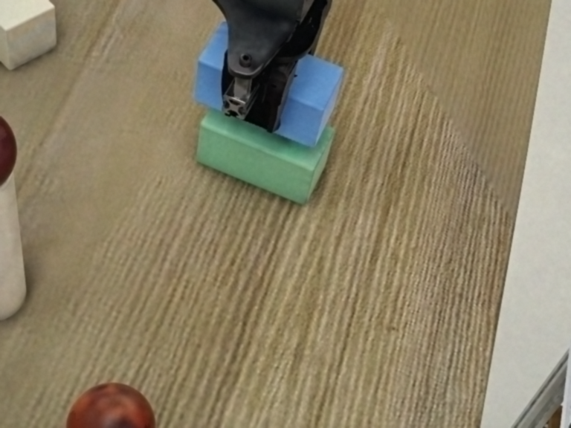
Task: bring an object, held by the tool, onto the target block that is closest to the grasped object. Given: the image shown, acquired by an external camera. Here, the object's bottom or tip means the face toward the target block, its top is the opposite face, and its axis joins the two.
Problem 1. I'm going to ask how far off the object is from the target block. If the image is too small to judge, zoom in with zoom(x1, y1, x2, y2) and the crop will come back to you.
zoom(120, 20, 370, 270)
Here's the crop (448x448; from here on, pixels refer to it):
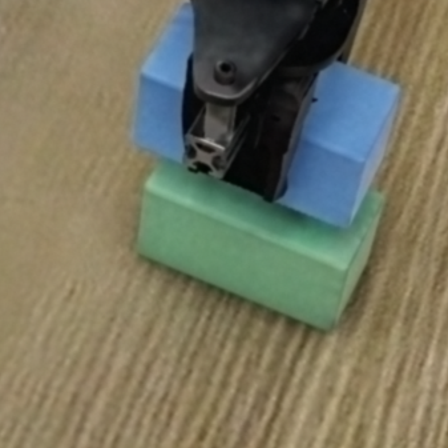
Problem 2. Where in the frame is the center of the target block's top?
[264, 187]
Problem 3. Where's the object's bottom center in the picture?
[258, 151]
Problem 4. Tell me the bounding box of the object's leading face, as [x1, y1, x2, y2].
[129, 73, 384, 232]
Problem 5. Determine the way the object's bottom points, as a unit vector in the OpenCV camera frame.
[-0.14, 0.57, 0.81]
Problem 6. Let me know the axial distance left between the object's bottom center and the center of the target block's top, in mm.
11 mm
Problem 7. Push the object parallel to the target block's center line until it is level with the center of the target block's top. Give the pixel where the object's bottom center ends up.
[253, 178]
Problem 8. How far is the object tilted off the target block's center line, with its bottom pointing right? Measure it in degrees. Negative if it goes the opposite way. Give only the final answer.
0
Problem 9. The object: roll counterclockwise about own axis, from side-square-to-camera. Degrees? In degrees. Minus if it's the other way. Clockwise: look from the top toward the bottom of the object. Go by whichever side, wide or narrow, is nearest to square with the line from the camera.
-14
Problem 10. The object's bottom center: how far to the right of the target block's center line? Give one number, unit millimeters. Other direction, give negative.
-3
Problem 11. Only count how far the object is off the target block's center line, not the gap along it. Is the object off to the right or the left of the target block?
It's off to the left.
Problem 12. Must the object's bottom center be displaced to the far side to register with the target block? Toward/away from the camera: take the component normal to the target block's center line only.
No
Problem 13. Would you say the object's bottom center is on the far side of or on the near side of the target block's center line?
Far side
